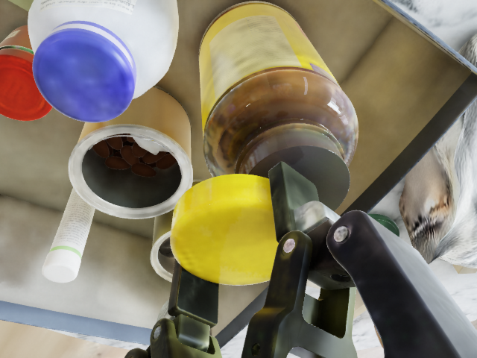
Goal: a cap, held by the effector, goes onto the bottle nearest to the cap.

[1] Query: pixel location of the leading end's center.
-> [238, 221]

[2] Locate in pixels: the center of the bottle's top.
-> [296, 191]

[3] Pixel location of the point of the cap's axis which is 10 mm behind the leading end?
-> [238, 240]

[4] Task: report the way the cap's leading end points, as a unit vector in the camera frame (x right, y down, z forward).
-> [-0.01, -0.69, 0.72]

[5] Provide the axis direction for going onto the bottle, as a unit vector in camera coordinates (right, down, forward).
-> [-0.10, -0.64, 0.77]

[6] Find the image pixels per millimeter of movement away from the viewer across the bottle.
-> 1.6

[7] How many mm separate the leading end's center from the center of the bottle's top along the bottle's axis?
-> 10.4 mm

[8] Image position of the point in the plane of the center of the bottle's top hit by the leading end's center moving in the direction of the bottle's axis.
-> [235, 205]

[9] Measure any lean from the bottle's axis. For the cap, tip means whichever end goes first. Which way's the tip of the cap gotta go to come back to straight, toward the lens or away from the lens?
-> Away

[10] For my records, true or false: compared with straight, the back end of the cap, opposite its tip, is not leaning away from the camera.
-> False

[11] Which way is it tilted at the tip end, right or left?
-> right

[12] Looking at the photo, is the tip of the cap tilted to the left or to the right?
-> To the right.
